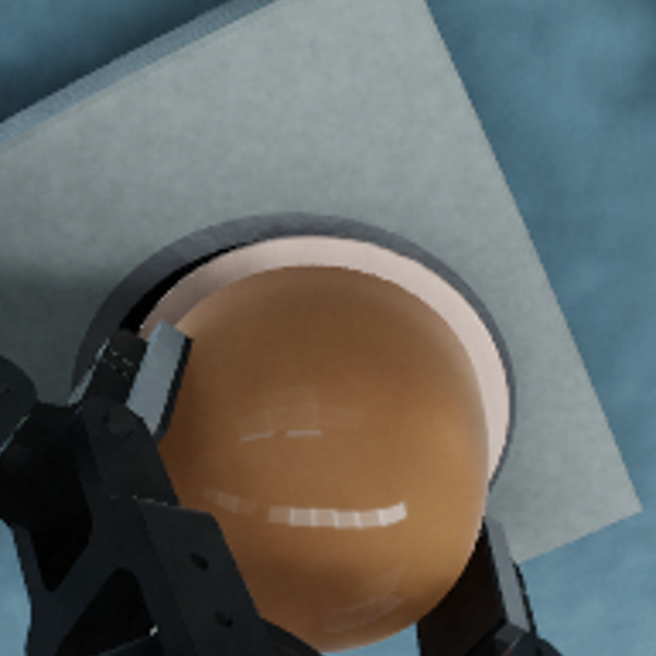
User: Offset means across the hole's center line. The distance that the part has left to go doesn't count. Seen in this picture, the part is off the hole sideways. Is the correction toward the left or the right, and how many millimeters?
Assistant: Toward the left, 4.3 mm
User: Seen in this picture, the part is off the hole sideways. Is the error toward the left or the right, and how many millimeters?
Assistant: Toward the right, 4.3 mm
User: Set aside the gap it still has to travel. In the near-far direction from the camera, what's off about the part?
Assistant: It's too near the camera.
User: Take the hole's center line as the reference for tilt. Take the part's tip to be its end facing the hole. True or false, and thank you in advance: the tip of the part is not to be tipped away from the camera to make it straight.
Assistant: True
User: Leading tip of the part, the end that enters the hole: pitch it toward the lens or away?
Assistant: Toward the lens
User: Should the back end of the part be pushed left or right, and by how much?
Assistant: Right, 2°
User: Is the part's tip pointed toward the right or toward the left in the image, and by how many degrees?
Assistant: Toward the right, 2°
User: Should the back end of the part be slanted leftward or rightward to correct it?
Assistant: It should be slanted rightward.
